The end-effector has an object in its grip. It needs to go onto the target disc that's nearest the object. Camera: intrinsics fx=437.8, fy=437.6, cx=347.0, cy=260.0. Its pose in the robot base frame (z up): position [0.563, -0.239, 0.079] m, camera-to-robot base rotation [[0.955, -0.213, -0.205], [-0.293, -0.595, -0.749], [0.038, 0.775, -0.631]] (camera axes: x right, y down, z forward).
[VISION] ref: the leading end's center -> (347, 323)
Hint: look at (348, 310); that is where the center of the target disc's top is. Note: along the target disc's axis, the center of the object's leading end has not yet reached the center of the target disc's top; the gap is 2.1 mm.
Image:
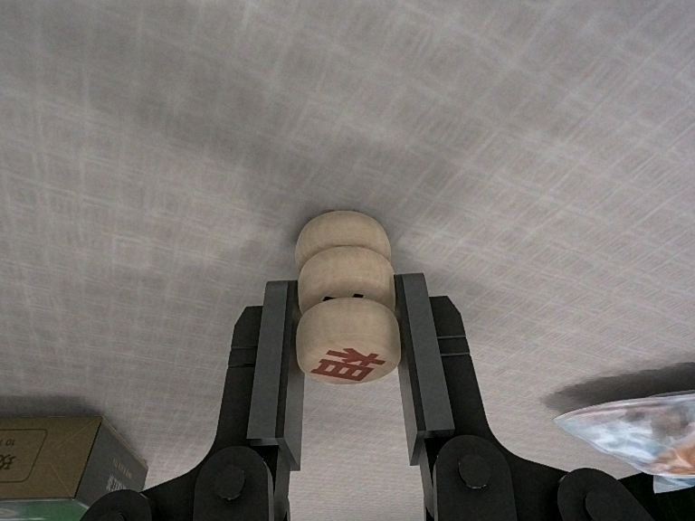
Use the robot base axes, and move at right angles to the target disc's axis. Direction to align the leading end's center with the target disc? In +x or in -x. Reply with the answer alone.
+x

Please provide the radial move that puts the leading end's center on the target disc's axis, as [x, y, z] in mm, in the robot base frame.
[1.0, 2.3, 0.0]

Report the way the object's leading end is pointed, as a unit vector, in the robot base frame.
[-0.01, -0.02, -1.00]

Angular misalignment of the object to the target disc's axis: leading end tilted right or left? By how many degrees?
0°

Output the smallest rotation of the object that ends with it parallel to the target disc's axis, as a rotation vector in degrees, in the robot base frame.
[1, 0, 0]

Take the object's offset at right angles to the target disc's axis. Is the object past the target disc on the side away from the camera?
Yes
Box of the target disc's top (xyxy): [300, 281, 396, 334]
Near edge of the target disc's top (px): (347, 280)
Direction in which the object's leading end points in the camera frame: [-0.04, -0.76, 0.64]
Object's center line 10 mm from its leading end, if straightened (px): (349, 361)
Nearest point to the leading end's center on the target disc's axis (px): (348, 317)
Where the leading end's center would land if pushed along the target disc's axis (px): (347, 315)
